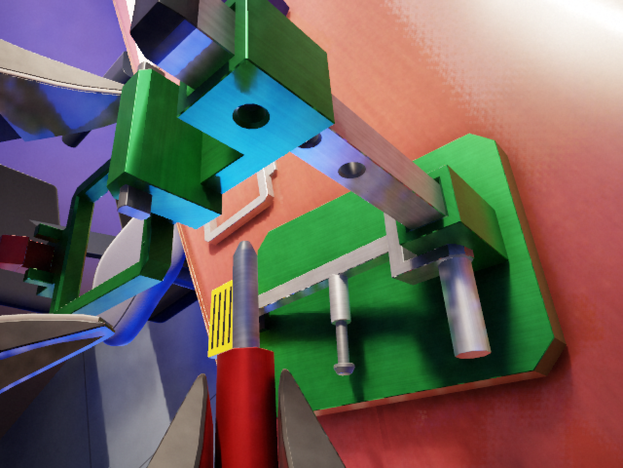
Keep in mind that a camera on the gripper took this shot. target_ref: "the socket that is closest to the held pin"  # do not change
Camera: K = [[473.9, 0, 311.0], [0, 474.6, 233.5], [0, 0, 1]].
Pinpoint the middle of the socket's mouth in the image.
(251, 116)
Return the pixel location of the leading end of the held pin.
(245, 242)
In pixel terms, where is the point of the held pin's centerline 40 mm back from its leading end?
(246, 408)
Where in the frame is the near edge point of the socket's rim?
(251, 105)
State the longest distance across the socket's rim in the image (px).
30 px
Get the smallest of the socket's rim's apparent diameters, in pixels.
20 px
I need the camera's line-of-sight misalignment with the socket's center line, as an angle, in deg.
48.4°
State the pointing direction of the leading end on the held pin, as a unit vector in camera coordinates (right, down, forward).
[-0.08, -0.84, 0.53]
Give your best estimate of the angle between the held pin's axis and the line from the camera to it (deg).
58.6°
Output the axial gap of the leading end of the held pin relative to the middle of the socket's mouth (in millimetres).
21.0 mm
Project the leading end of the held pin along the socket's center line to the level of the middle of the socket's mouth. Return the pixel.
(244, 173)
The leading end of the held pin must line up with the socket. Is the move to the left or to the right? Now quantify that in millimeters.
Right, 1.7 mm
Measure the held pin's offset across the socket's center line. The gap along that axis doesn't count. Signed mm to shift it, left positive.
-1.7 mm
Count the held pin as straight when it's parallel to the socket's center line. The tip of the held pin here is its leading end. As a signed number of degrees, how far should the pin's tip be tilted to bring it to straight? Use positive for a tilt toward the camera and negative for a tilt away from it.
+4.6°
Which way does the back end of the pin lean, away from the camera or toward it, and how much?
Toward the camera, 4.6 degrees.
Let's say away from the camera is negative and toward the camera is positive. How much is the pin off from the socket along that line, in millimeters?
-22.7 mm
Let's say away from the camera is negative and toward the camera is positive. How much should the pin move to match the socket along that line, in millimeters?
+22.7 mm
